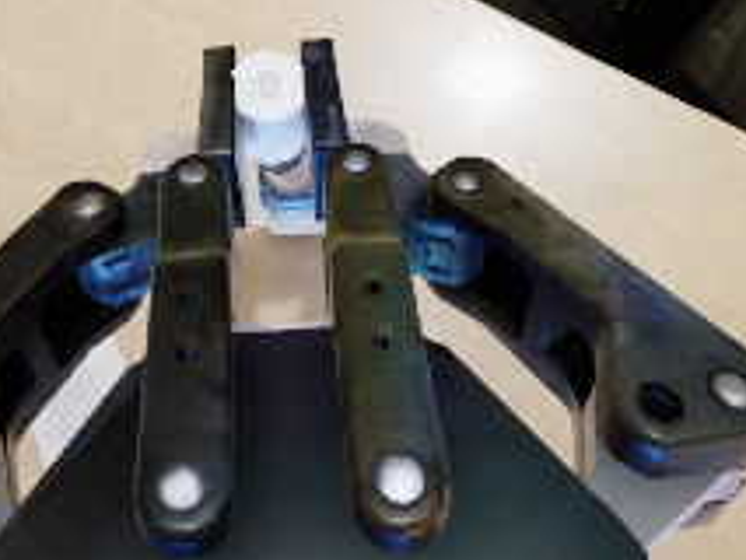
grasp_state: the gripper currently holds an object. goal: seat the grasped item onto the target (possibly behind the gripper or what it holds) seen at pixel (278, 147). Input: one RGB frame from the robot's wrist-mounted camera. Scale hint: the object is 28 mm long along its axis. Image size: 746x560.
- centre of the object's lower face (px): (272, 128)
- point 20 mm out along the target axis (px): (264, 128)
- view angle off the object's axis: 19.8°
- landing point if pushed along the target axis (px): (275, 133)

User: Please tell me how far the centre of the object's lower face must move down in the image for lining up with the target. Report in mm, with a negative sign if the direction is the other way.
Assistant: 3.7

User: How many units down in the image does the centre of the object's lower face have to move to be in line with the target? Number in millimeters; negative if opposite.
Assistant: 3.7

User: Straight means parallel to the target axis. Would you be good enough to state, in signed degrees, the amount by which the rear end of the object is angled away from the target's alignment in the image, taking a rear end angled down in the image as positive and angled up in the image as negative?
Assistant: -5.5°
